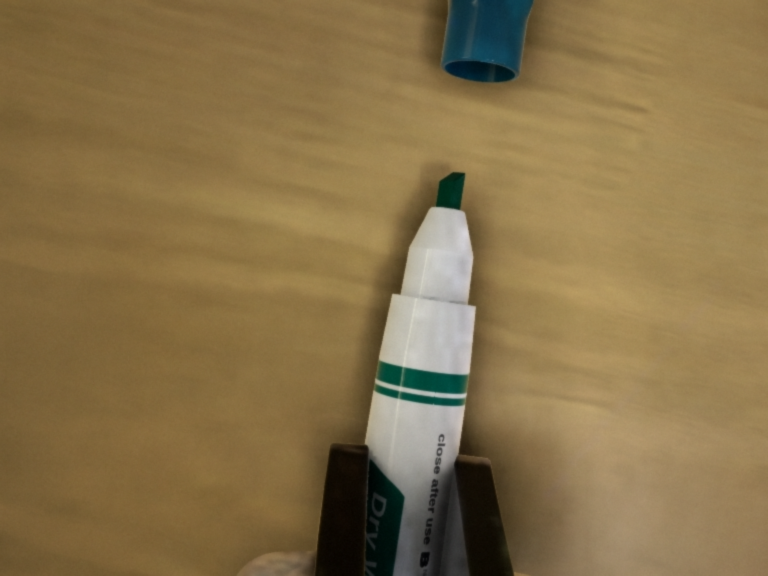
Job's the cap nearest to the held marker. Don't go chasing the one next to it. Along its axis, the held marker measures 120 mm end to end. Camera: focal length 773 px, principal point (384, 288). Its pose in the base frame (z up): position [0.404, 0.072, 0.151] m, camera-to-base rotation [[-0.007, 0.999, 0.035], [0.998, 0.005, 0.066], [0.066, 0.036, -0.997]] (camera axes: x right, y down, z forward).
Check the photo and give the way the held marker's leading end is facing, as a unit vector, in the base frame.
[-0.99, 0.15, -0.03]

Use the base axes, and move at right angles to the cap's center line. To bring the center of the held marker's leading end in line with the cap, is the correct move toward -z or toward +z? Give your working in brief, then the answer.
Move to the right ≈ 1.7 mm, along [0.13, 0.98, 0.15]
Move further from the camera ≈ -2.1 mm, along [0.03, 0.14, -0.99]
z: 1.7 × 0.15 + -2.1 × -0.99 = 2.3 mm
Answer: +z

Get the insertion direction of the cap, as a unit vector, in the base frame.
[-0.99, 0.14, -0.01]

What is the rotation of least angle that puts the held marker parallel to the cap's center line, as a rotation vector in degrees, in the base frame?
[0, 1, 0]

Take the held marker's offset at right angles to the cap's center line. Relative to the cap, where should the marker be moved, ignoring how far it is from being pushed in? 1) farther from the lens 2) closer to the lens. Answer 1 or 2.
2

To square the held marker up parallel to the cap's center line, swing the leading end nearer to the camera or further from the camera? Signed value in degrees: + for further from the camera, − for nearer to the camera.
-1
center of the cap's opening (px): (479, 71)
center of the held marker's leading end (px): (455, 170)
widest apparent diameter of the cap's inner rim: 71 px
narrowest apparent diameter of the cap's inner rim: 20 px
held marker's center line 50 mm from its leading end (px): (415, 434)
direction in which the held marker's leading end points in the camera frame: [0.15, -0.99, 0.00]
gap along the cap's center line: 18.3 mm
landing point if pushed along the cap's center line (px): (470, 73)
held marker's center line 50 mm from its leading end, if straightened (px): (417, 434)
